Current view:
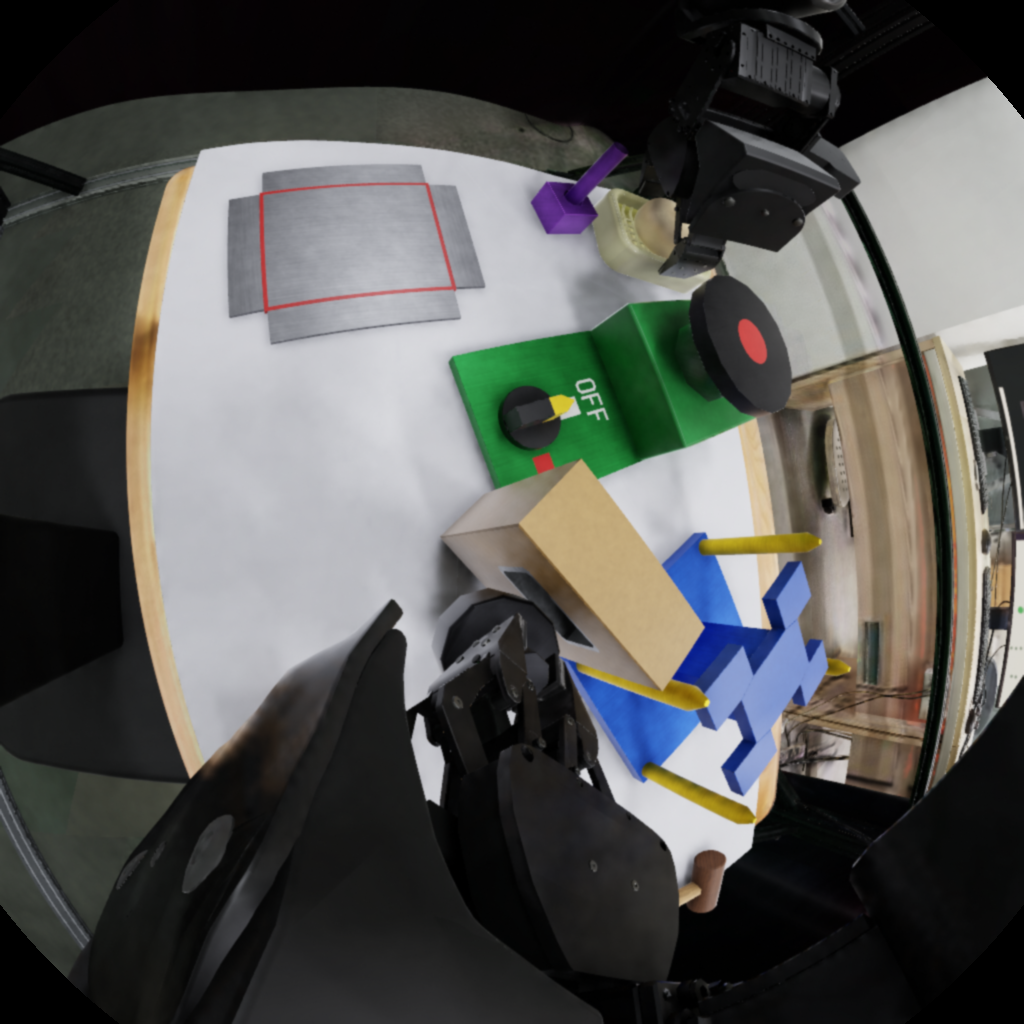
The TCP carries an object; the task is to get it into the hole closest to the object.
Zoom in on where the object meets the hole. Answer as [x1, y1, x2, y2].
[450, 500, 660, 710]
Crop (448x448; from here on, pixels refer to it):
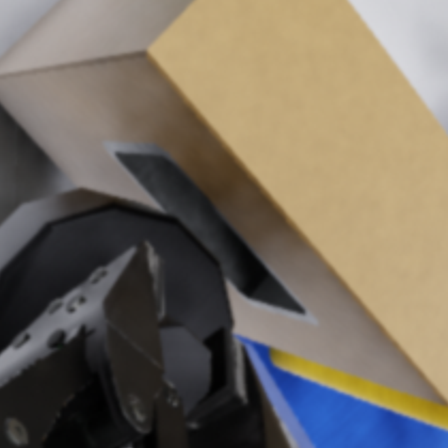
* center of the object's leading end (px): (178, 231)
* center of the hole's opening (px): (209, 234)
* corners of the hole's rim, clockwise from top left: (110, 151), (166, 155), (310, 316), (244, 297)
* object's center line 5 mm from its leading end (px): (164, 246)
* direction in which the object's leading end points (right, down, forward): [0.68, -0.68, 0.27]
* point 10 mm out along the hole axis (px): (183, 264)
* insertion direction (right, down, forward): [0.65, -0.66, 0.37]
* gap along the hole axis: 4.5 mm
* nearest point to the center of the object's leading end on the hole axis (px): (197, 247)
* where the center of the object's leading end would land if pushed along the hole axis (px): (190, 217)
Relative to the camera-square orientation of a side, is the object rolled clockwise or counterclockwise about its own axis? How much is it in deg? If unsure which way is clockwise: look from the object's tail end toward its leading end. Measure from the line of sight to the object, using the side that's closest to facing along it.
clockwise, 22°
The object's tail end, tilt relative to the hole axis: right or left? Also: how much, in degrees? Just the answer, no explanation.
left, 2°
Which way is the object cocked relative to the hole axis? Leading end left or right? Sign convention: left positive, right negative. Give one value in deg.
-2
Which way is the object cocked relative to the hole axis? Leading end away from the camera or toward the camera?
toward
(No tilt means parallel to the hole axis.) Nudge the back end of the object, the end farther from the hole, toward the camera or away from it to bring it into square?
Toward the camera
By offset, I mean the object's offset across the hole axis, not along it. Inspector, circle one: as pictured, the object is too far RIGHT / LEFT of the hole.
Left
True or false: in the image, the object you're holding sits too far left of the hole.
True
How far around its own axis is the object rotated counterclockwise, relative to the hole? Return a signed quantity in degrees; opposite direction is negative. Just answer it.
2
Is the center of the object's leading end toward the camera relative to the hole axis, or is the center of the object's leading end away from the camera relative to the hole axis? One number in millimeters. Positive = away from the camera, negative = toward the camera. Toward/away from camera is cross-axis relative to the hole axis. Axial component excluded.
-0.3
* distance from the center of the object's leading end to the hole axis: 6.1 mm
